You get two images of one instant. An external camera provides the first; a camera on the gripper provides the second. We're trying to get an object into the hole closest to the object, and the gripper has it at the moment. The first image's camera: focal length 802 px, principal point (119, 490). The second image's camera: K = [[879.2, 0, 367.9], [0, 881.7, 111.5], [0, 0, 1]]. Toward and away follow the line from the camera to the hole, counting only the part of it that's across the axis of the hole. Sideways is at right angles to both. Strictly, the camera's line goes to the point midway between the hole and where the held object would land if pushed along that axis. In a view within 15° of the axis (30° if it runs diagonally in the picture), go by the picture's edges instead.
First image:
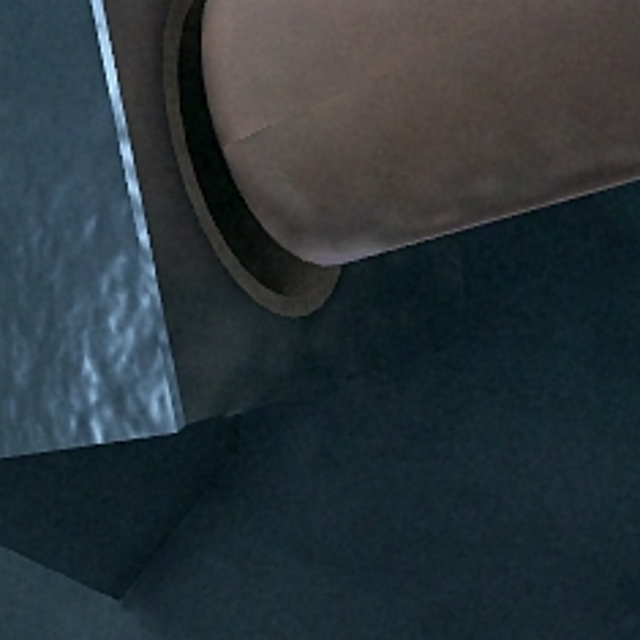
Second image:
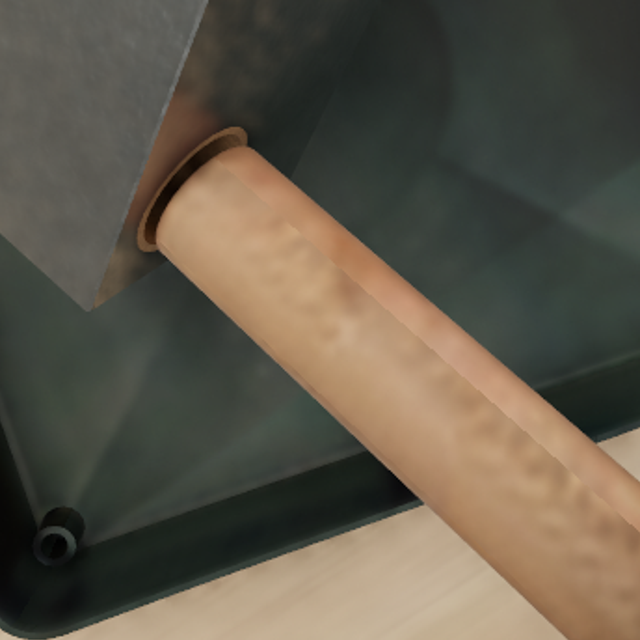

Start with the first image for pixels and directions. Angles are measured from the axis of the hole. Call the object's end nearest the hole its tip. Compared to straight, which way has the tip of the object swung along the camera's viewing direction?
Away from the camera
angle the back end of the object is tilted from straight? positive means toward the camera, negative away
+4°
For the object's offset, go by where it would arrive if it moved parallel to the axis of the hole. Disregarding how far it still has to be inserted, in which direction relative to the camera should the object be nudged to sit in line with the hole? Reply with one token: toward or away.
away
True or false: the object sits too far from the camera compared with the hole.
False
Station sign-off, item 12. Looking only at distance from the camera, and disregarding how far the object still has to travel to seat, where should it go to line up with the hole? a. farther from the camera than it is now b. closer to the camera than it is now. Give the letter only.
a
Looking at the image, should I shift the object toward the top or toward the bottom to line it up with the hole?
Shift it toward the bottom of the image.
